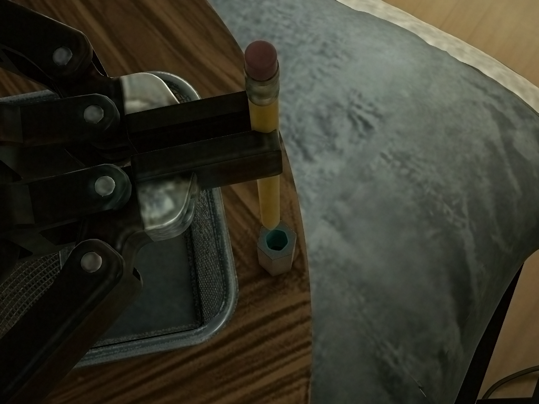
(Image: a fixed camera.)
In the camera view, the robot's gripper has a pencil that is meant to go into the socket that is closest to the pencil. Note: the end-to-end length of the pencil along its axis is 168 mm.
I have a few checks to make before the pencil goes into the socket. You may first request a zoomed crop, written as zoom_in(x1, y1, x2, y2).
zoom_in(220, 180, 320, 280)
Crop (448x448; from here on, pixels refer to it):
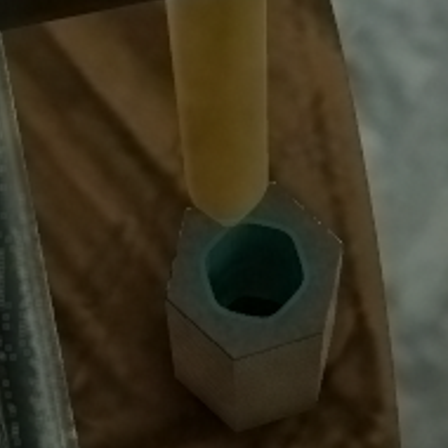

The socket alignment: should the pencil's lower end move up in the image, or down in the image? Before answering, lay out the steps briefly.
Bottom at (228, 222), socket at (254, 269)
Gap along the axis ≈ 7.2 mm
Pushed straight in, it lands at (229, 238)
Its miss has a component of 31.7 px up in the image
Scale that way ≈ 10.31 px/mm
Offset = 31.7 / 10.31 = 3.1 mm
Final answer: down

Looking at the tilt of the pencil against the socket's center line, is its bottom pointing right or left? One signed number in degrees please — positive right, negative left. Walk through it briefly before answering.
Bottom at (228, 222)
50 mm back along its center line: (220, 85)
If it were straight, that would be at (224, 88)
The difference has a component of 3.7 px left
At about 12.64 px/mm, that's 3.7 / 12.64 = 0.3 mm
Its back end leans asin(0.3 / 50) = 0° that way
Final answer: 0

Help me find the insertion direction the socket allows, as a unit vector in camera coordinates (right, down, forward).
[0.01, 0.25, 0.97]

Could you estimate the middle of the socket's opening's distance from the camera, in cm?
32.8 cm

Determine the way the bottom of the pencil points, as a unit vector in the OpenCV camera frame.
[0.02, 0.25, 0.97]

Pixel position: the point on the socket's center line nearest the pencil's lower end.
(254, 254)
